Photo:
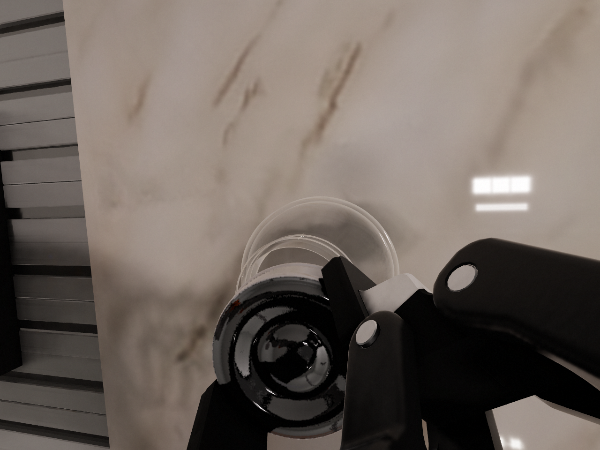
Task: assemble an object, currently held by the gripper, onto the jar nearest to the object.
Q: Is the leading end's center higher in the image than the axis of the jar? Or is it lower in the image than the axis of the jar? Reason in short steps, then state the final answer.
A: Leading end at x=300, y=340, jar at x=293, y=304
Gap along the axis ≈ 13.9 mm
Pushed straight on, it lands at x=309, y=324
Its miss has a component of 18.8 px toward the bottom of the picture
Scale that way ≈ 2.63 px/mm
Offset = 18.8 / 2.63 = 7.1 mm
So: lower

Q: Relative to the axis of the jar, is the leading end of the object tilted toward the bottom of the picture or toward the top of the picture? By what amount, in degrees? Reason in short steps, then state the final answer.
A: Leading end at x=300, y=340
10 mm back along its center line: x=295, y=354
If it were straight, that would be at x=291, y=354
The difference has a component of 0.1 px toward the bottom of the picture
At about 3.15 px/mm, that's 0.1 / 3.15 = 0.0 mm
Its tail end leans asin(0.0 / 10) = 0° that way
So: 0°

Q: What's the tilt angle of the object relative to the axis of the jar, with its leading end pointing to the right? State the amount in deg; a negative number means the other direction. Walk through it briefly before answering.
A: Leading end at x=300, y=340
10 mm back along its center line: x=295, y=354
If it were straight, that would be at x=291, y=354
The difference has a component of 3.6 px to the right
At about 3.2 px/mm, that's 3.6 / 3.2 = 1.1 mm
Its tail end leans asin(1.1 / 10) = 6° that way, so its leading end points to the left
So: -6
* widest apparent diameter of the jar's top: 129 px
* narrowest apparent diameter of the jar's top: 117 px
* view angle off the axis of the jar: 24°
